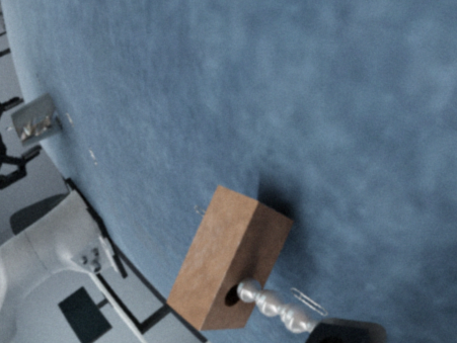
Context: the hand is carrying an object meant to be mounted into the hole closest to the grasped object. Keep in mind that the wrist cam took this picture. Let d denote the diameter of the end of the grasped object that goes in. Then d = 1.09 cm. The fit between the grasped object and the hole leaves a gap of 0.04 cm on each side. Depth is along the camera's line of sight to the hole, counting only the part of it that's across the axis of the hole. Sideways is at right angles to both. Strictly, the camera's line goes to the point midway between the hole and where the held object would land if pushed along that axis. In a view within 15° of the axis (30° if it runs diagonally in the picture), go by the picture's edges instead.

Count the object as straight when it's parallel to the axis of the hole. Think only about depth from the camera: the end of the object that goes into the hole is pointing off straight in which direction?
Away from the camera

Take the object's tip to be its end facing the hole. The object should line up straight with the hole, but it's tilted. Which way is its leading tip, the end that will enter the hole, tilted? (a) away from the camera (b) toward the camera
a

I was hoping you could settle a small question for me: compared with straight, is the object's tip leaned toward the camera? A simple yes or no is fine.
No

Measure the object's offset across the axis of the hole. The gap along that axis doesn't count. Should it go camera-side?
Yes.

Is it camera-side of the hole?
No.

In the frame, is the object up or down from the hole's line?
It's up from the line in the frame.

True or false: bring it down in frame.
True

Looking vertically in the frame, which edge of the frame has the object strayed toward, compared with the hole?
The top edge
